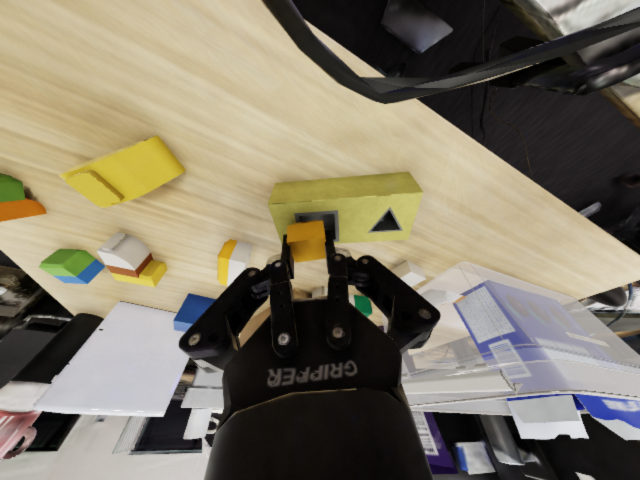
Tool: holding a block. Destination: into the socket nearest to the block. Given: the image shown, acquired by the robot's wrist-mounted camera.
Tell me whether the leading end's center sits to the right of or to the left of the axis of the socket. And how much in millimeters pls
Left, 10 mm
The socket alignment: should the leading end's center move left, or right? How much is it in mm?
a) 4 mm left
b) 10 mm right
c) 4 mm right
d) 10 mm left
b
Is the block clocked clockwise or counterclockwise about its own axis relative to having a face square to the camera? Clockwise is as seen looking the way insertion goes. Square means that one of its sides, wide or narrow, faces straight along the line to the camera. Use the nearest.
Counterclockwise
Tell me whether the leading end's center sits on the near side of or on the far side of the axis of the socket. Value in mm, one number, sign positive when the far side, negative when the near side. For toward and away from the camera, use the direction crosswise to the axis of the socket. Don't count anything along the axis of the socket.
1
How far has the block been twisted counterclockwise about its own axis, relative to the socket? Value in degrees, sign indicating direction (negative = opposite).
1
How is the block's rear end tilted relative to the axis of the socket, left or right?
Right
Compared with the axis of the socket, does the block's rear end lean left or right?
Right
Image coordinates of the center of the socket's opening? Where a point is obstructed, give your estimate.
(318, 228)
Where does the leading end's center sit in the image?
(307, 230)
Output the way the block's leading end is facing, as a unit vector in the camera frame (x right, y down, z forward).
[-0.09, -0.78, 0.62]
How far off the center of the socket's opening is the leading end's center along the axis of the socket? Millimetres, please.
3 mm
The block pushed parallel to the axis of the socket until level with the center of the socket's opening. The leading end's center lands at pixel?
(307, 228)
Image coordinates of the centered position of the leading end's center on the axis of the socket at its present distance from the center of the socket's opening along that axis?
(318, 230)
